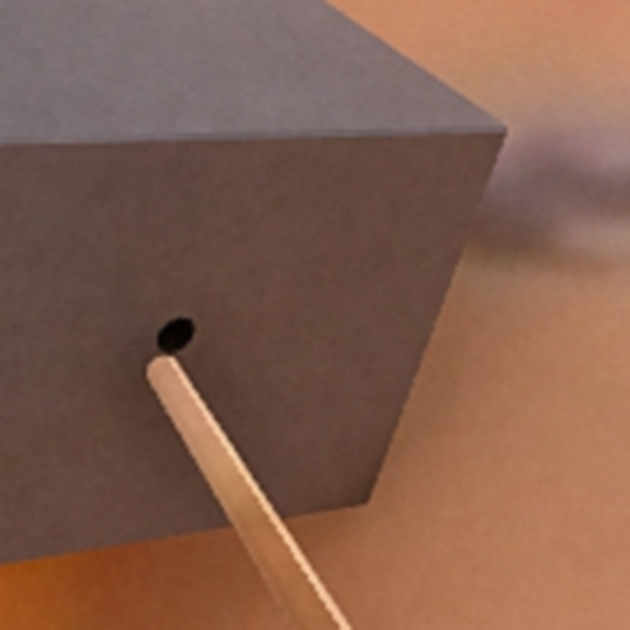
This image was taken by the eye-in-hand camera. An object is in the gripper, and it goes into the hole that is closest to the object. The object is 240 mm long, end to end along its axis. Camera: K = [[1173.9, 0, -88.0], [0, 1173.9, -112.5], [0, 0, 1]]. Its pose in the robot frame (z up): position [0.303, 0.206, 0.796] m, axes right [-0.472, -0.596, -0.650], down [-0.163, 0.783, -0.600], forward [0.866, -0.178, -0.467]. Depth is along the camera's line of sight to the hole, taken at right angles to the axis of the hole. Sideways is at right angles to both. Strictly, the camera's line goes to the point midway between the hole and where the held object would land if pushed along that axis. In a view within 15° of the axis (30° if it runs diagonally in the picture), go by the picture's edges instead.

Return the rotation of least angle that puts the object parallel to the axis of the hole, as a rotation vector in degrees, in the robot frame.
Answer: [-3, -12, 0]

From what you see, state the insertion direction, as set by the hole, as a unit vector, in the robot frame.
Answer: [0.97, -0.24, 0.00]

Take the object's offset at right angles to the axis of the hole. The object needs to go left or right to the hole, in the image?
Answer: Right

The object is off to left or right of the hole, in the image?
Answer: Left

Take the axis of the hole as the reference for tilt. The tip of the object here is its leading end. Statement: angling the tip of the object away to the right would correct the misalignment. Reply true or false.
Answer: false

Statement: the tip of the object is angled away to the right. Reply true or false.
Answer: true

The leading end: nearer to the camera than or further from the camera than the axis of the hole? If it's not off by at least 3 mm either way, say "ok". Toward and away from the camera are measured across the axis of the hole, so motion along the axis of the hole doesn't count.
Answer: ok

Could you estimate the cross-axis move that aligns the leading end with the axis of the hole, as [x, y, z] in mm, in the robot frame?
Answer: [-0.9, -3.8, 0.7]

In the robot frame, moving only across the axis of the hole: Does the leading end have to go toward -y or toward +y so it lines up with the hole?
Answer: -y

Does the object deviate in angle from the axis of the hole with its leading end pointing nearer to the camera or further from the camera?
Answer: Further

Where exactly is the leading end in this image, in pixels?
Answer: (162, 370)

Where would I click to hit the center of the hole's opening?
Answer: (175, 335)

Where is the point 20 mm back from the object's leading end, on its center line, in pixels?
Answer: (237, 492)

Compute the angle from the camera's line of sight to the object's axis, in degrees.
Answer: 40

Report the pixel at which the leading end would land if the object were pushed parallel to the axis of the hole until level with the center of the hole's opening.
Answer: (155, 361)

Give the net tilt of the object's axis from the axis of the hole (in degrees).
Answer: 12
